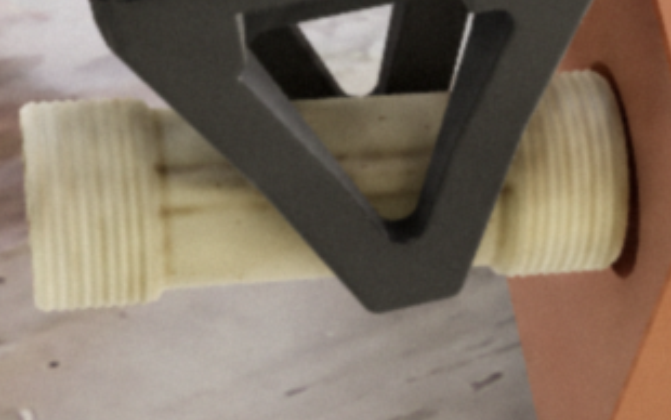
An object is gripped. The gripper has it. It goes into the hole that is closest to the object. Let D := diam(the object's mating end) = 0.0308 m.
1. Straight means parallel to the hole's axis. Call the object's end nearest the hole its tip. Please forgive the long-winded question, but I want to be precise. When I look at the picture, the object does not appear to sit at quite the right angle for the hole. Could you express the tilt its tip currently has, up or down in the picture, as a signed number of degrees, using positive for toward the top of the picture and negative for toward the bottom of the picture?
-3°
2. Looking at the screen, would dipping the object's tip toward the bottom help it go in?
No
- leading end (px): [603, 169]
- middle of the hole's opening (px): [610, 169]
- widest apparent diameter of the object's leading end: 198 px
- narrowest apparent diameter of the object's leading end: 50 px
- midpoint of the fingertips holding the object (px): [397, 242]
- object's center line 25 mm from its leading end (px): [444, 180]
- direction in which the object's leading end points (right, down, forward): [0.97, -0.07, 0.23]
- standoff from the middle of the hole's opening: 0.0010 m
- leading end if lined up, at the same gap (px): [603, 170]
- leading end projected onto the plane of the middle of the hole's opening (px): [610, 168]
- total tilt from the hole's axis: 4°
